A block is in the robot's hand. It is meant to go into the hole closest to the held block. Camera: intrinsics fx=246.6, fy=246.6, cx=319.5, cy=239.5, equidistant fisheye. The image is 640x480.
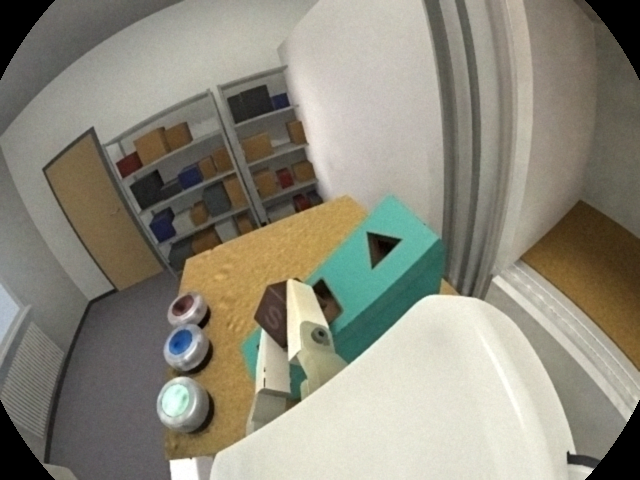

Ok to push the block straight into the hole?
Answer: Not yet. Swing the block's back end 21° up in the image and 7° farther from the camera, pivoting on its leading end. Turn it 10° clockwise, as seen from its back end. Then slide it straight in.

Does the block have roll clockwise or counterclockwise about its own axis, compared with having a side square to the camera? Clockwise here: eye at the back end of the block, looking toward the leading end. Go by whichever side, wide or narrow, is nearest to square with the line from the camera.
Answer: counterclockwise

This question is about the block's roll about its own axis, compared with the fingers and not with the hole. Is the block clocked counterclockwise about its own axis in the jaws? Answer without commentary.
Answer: yes

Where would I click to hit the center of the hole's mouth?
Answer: (317, 307)

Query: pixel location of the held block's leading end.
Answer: (303, 305)

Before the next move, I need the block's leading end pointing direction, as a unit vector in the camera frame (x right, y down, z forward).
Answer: [0.54, -0.05, 0.84]

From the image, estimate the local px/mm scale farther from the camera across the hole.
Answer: 1.0

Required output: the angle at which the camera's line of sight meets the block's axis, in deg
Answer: 40°

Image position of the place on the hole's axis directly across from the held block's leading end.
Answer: (303, 305)

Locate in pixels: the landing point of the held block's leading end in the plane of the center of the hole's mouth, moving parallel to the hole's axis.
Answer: (317, 308)
